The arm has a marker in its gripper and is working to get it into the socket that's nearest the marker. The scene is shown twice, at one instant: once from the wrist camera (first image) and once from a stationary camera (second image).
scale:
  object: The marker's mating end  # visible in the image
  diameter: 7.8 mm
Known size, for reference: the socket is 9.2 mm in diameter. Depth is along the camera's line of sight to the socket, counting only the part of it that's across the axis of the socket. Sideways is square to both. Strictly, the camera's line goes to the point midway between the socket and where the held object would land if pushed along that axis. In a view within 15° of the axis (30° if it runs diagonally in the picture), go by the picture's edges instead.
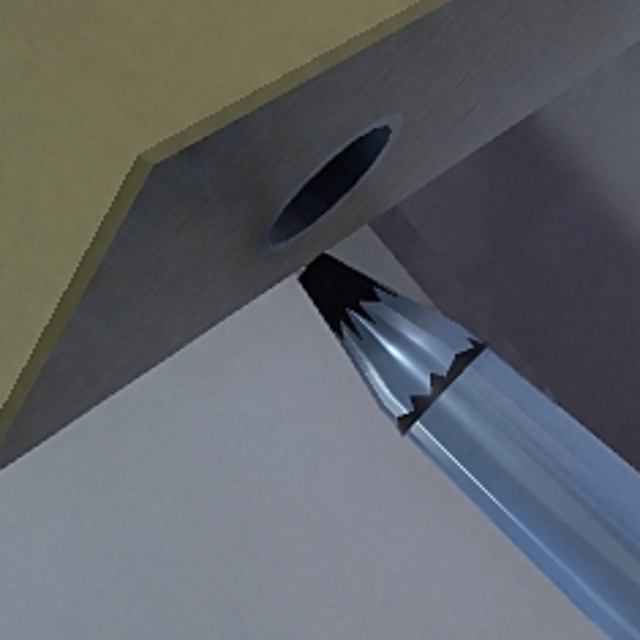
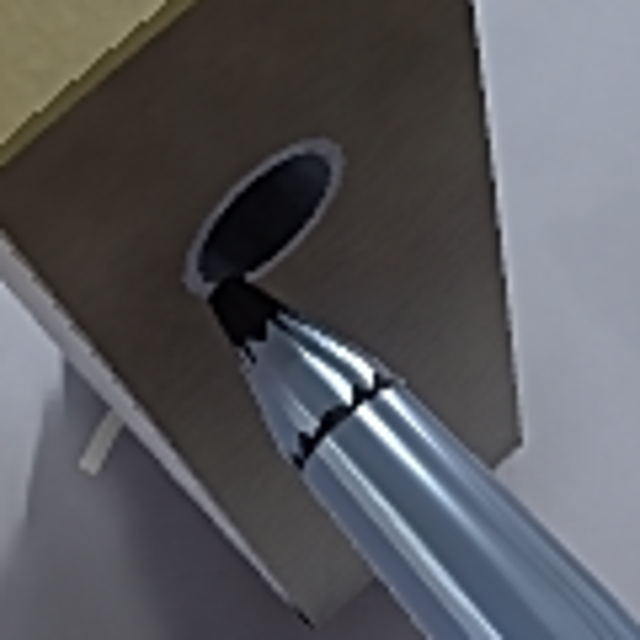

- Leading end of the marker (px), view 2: [223, 288]
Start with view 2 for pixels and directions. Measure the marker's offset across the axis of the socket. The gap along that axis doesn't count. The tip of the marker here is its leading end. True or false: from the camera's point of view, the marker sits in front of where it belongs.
True
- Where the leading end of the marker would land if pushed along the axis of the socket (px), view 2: [199, 263]
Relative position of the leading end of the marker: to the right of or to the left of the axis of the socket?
Left
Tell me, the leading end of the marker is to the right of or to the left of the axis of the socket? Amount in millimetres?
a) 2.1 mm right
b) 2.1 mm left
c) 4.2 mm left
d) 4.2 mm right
c
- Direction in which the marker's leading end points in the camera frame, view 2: [-0.64, -0.74, 0.19]
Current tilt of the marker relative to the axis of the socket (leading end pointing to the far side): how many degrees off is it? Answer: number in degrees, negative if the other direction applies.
-4
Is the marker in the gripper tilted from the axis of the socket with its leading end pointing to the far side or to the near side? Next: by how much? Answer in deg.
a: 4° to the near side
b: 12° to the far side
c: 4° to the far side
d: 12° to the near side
a
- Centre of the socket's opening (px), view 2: [265, 219]
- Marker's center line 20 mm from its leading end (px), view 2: [478, 573]
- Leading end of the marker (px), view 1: [310, 265]
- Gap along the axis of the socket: 2.0 mm
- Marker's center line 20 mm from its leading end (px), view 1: [569, 503]
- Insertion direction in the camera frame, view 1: [-0.70, -0.71, -0.05]
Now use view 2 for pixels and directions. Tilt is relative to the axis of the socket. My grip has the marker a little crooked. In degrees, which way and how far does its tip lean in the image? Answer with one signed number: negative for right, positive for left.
-2°
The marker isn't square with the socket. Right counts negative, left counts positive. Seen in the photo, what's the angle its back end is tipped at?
2°
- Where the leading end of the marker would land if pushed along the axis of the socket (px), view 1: [285, 240]
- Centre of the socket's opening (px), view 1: [330, 185]
